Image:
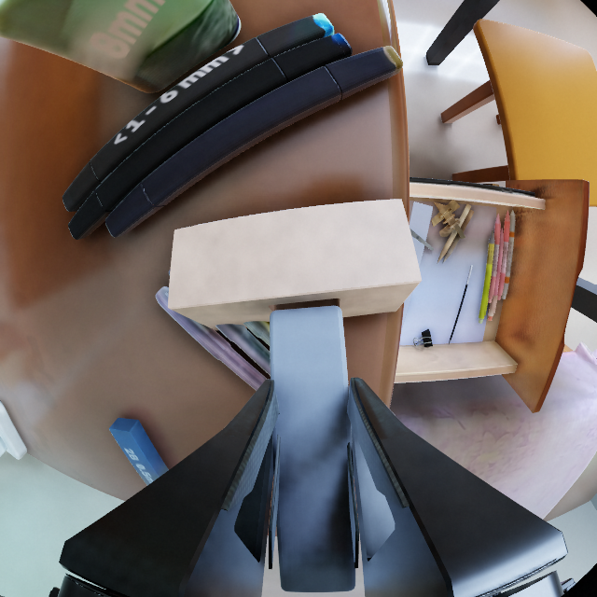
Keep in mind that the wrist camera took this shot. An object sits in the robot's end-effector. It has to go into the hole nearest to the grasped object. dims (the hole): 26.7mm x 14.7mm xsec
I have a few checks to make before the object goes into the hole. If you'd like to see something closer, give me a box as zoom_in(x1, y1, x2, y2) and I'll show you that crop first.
zoom_in(160, 230, 480, 550)
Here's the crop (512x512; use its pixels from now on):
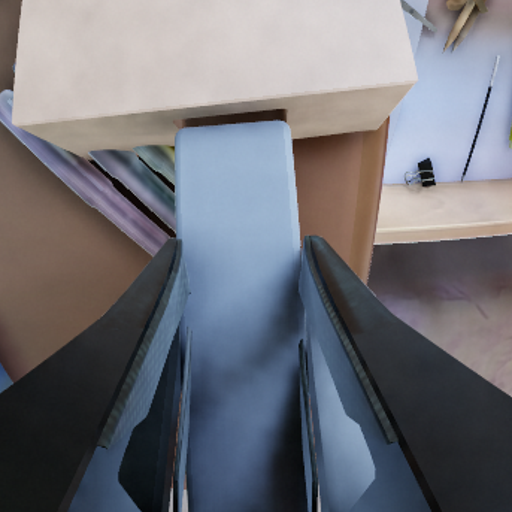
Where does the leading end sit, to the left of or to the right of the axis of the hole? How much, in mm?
0 mm
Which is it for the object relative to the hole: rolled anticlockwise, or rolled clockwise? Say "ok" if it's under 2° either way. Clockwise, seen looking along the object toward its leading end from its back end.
ok
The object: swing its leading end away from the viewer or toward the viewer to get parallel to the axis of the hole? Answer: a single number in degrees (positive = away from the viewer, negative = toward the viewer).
-6
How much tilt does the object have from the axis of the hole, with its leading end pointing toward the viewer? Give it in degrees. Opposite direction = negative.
-6
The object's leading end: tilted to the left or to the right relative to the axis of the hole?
right
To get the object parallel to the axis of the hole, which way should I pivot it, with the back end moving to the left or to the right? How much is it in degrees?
right, 2°
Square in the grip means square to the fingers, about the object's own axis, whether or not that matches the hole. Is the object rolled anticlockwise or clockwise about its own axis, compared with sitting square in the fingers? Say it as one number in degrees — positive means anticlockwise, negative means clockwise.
5
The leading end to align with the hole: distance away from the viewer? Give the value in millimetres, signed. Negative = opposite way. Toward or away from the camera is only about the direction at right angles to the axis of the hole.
2
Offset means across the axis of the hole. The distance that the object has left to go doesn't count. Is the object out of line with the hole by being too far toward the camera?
Yes
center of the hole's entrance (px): (231,122)
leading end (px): (233,132)
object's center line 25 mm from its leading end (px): (239,239)
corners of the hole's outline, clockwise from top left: (170,120), (287,107), (286,123), (183,134)
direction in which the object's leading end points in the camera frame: [-0.04, -0.92, 0.38]
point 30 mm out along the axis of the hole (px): (242,247)
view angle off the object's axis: 71°
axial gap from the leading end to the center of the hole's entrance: 3 mm
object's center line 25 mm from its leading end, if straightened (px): (242,239)
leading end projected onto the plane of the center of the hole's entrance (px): (232,119)
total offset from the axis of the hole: 2 mm
